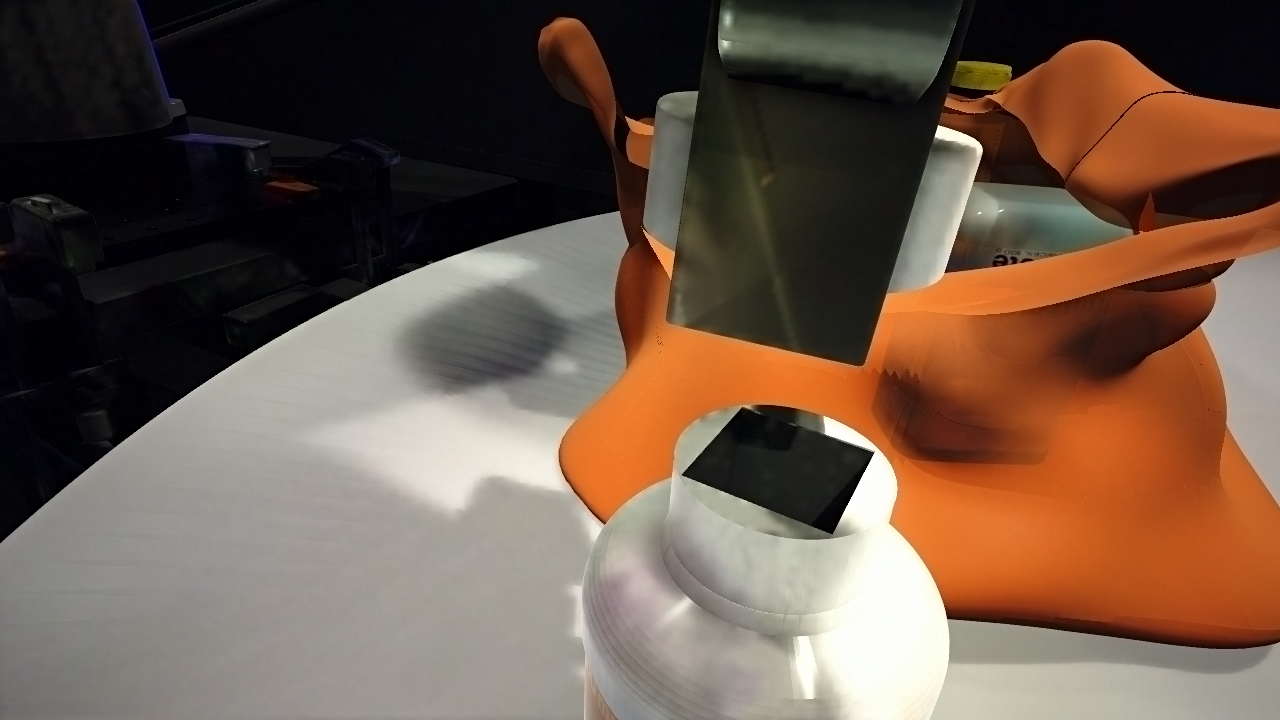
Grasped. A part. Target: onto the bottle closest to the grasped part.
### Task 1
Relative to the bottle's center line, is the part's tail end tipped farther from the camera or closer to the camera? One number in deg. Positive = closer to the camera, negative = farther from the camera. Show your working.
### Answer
If it were straight, the part would be seen about 72° from end-on
It's seen about 75° from end-on
Its tail end leans 75 - 72 = 3° farther from the camera, so its lower end points closer to the camera
Answer: -3
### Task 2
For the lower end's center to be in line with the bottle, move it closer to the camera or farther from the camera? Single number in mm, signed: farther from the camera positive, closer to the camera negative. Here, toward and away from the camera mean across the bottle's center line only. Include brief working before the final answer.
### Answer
Lower end at [790, 237], bottle at [783, 463]
Gap along the axis ≈ 29.6 mm
Pushed straight on, it lands at [760, 424]
Its miss has a component of 33.9 px farther from the camera
Scale that way ≈ 3.83 px/mm
Offset = 33.9 / 3.83 = 8.9 mm
Answer: -8.9
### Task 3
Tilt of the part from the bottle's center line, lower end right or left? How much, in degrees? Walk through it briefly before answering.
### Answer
Lower end at [790, 237]
10 mm back along its center line: [806, 161]
If it were straight, that would be at [801, 161]
The difference has a component of 4.2 px right
At about 8.09 px/mm, that's 4.2 / 8.09 = 0.5 mm
Its tail end leans asin(0.5 / 10) = 3° that way, so its lower end points left
Answer: Left, 3°
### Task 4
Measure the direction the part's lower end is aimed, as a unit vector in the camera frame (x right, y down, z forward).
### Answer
[-0.11, 0.89, 0.45]
